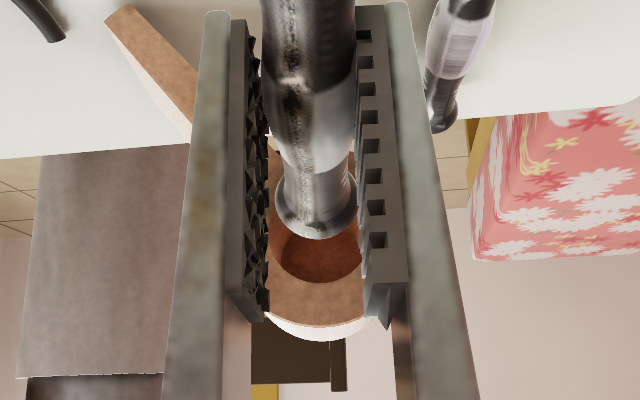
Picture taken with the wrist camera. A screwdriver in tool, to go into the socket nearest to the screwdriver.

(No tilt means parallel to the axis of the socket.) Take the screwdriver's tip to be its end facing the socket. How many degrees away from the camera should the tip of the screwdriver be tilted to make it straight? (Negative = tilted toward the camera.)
4°

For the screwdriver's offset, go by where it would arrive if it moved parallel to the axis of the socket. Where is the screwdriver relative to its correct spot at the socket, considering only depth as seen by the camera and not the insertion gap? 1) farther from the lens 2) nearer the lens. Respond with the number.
1

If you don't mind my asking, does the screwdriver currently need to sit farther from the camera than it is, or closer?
closer

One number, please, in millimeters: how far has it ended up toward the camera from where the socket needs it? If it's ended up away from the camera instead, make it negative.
-7.1 mm
